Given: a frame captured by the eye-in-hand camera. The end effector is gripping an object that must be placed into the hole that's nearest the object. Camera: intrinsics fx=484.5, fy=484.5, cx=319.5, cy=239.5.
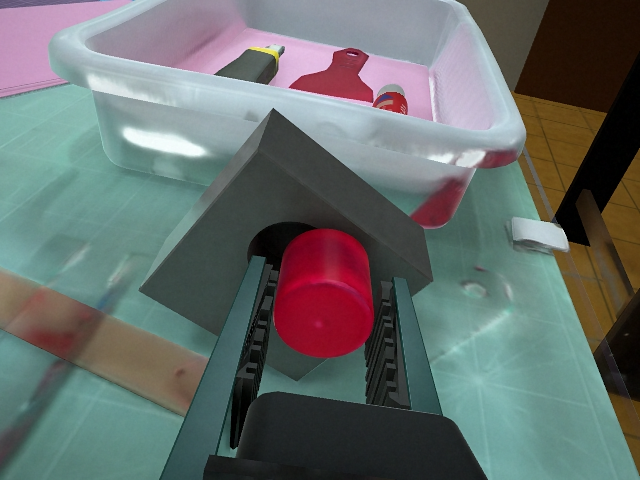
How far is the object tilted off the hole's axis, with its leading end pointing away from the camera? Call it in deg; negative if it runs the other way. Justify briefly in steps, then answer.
If it were straight, the object would be seen about 39° from end-on
It's seen about 35° from end-on
Its back end leans 39 - 35 = 4° nearer to the camera, so its leading end points further from the camera
=> 4

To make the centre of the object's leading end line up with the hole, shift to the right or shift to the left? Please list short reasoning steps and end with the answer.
Leading end at (325, 264), hole at (292, 259)
Gap along the axis ≈ 1.8 mm
Pushed straight in, it lands at (325, 261)
Its miss has a component of 32.8 px to the right
Scale that way ≈ 2.99 px/mm
Offset = 32.8 / 2.99 = 11.0 mm
=> left

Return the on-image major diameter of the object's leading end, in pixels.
87

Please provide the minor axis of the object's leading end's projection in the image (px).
69

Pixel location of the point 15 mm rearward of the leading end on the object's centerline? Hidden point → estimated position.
(323, 293)

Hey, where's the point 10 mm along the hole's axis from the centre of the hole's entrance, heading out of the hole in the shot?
(289, 278)

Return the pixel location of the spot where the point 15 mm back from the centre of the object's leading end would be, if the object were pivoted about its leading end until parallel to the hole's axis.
(322, 295)
